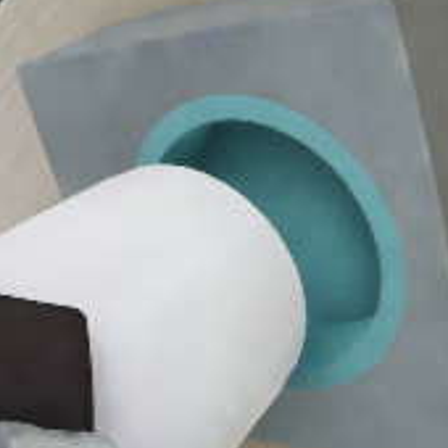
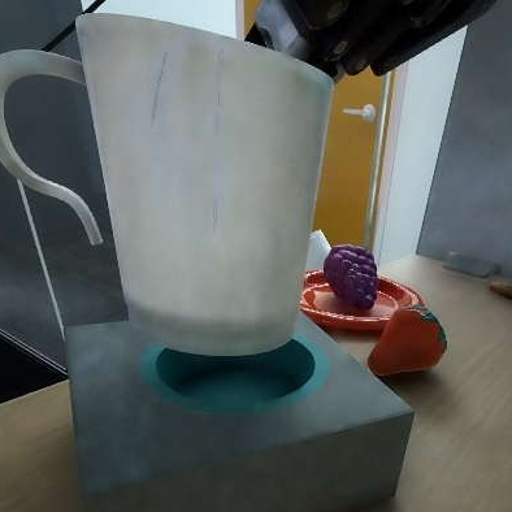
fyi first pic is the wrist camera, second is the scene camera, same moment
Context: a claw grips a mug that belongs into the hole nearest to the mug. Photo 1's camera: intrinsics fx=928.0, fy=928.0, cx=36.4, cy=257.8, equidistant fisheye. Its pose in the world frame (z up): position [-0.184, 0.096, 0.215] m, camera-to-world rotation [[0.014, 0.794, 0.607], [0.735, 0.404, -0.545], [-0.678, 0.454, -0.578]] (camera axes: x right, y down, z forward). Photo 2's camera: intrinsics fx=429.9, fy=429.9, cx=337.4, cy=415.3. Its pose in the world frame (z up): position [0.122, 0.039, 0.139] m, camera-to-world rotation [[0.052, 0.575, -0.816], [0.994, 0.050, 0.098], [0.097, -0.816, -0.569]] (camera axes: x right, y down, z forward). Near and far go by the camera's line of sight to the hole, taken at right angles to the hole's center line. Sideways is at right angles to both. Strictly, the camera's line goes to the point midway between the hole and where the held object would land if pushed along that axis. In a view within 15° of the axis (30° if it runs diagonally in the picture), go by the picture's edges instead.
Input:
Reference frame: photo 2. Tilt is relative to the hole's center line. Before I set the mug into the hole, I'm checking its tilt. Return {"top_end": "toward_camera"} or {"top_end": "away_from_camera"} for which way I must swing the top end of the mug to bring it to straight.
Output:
{"top_end": "toward_camera"}
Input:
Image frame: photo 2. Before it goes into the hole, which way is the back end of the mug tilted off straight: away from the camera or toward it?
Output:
The back end is tilted 3° away from the camera.
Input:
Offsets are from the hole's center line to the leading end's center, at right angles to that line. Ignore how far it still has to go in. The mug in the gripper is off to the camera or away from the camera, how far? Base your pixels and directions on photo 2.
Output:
To the camera, 3.4 mm.
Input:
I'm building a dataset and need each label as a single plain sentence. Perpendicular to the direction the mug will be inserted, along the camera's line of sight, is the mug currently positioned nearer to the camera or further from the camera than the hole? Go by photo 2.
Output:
It is positioned nearer to the camera.
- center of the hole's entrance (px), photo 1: (257, 251)
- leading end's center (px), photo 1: (187, 290)
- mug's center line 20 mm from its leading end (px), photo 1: (141, 330)
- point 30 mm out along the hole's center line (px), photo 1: (188, 311)
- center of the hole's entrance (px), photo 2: (238, 360)
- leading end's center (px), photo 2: (216, 322)
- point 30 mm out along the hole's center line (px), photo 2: (235, 293)
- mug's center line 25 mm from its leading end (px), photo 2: (216, 258)
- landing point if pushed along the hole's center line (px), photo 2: (218, 364)
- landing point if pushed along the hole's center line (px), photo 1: (230, 254)
